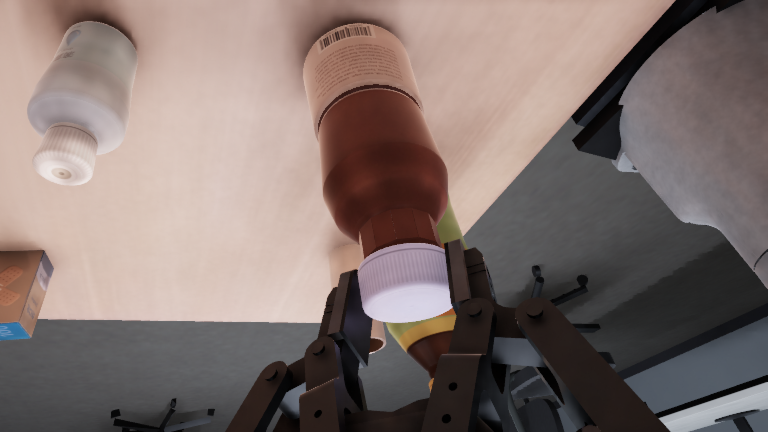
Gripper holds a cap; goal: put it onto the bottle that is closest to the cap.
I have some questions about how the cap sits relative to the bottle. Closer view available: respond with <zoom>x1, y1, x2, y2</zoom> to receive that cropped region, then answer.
<zoom>310, 180, 480, 350</zoom>
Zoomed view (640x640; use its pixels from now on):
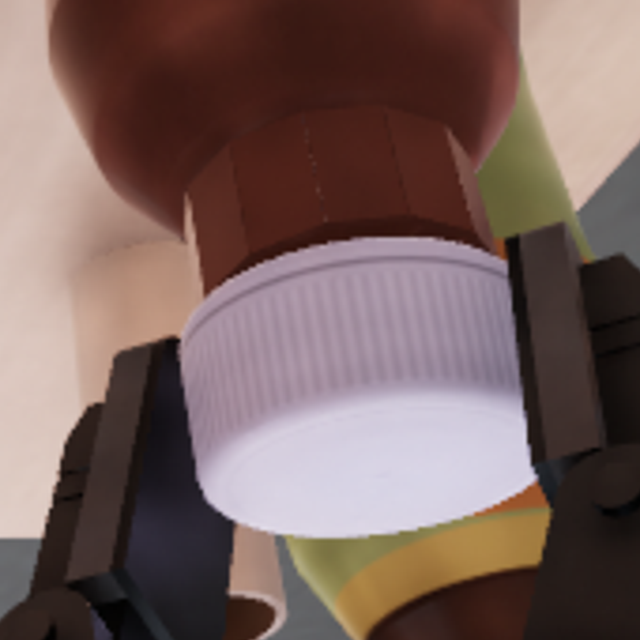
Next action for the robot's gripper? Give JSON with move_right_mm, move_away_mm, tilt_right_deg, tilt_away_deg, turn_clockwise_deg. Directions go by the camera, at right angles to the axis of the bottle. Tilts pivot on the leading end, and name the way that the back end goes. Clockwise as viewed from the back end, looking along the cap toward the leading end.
{"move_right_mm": -0.2, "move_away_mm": -0.2, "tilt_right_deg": 4, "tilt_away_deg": -3, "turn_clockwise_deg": 0}
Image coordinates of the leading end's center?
(356, 322)
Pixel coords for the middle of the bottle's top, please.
(351, 303)
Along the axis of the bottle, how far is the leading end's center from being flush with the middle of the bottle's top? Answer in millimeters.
2.5 mm
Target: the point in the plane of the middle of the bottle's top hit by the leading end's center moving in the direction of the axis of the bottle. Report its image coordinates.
(352, 304)
